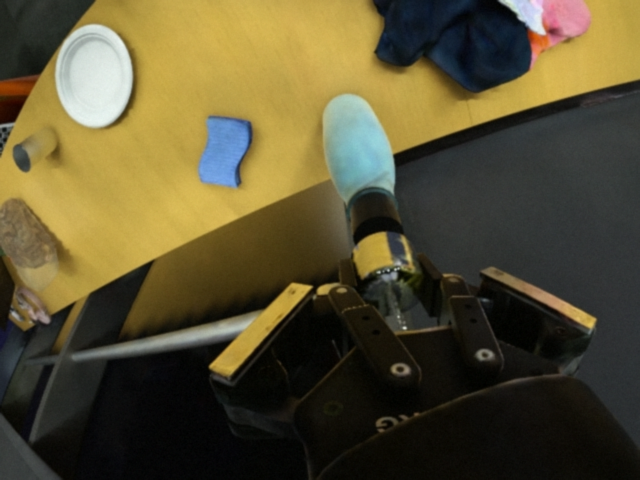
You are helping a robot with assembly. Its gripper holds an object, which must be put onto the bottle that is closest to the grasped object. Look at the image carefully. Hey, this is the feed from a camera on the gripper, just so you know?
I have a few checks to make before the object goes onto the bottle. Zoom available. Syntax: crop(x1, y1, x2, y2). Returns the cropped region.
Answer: crop(320, 190, 470, 340)
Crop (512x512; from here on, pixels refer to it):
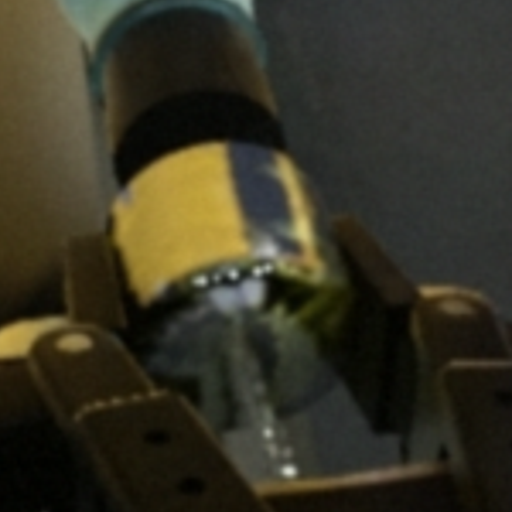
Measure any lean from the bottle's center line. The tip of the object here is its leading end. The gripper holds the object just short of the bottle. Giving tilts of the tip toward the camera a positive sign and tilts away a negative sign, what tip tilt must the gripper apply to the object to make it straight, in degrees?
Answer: +4°
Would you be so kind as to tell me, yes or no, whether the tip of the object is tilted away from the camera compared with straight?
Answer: Yes
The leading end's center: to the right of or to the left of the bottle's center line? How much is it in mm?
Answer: 0.3 mm left
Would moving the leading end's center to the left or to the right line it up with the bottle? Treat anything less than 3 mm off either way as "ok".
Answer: ok
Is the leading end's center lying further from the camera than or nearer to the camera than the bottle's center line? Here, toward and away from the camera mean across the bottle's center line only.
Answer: nearer
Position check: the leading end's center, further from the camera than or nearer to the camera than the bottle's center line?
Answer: nearer
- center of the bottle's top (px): (200, 159)
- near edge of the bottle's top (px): (184, 91)
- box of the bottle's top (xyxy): [113, 89, 285, 222]
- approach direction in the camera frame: [0.00, -0.66, 0.75]
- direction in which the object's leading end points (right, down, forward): [0.02, -0.61, 0.79]
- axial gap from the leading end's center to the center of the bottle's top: 21.3 mm
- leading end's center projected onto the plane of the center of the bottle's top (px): (197, 152)
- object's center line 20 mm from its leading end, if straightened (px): (234, 319)
